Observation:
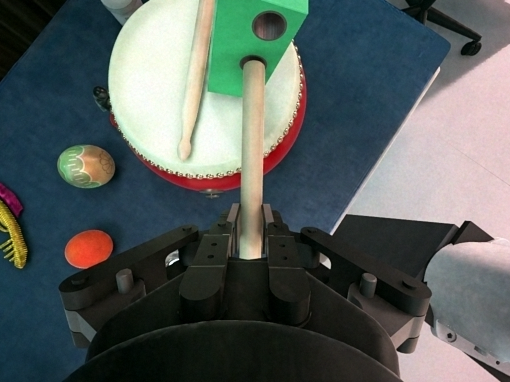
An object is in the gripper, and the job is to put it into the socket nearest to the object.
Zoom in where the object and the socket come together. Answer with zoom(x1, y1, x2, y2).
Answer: zoom(180, 10, 320, 150)
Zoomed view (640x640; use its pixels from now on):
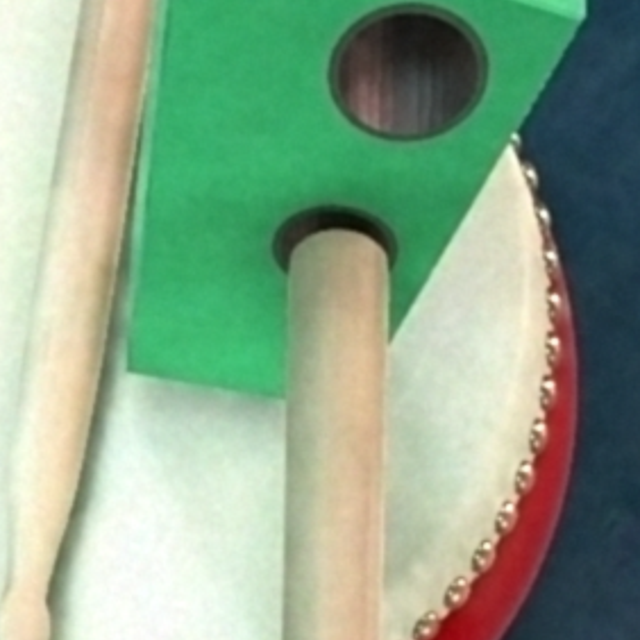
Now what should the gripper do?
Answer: Tilt the object's back end 6 degrees closer to the camera, pivoting on its leading end. Move the object 8 mm farther from the camera. Then slide it straight in.
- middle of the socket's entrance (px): (335, 251)
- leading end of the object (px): (339, 249)
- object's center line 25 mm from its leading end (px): (336, 402)
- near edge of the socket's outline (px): (336, 211)
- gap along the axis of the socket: 5 mm
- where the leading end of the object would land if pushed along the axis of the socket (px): (339, 219)
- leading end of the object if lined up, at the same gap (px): (334, 279)
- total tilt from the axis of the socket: 6 degrees
